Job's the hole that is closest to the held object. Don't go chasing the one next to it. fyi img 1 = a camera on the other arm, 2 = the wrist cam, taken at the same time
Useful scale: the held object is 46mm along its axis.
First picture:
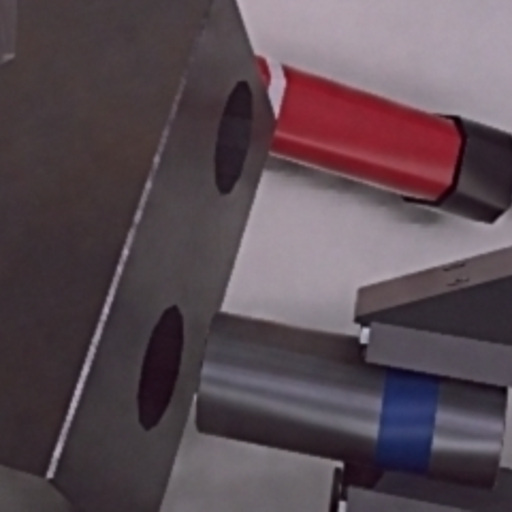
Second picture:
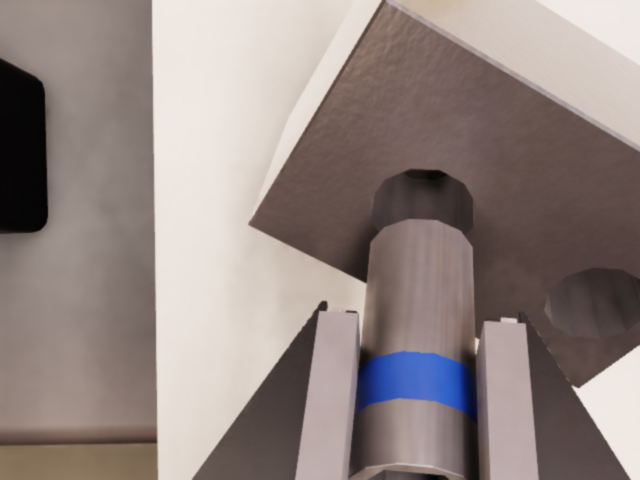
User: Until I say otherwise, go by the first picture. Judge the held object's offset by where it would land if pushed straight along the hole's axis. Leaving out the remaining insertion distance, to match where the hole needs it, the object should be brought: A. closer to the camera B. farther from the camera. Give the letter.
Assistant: A

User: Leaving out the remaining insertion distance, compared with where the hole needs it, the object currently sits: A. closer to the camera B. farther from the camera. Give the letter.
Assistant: B

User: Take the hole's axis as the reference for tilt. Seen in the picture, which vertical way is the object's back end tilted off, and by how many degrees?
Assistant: Up, 4°

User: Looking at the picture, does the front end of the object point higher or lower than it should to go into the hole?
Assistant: lower

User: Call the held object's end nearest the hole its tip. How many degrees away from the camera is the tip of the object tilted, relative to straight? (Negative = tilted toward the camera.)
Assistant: -9°

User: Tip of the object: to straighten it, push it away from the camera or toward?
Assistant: Away

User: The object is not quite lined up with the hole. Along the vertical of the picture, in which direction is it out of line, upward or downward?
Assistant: Upward

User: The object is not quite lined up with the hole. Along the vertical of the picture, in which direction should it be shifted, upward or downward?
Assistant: Downward

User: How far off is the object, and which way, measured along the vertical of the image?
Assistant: 1 mm toward the top
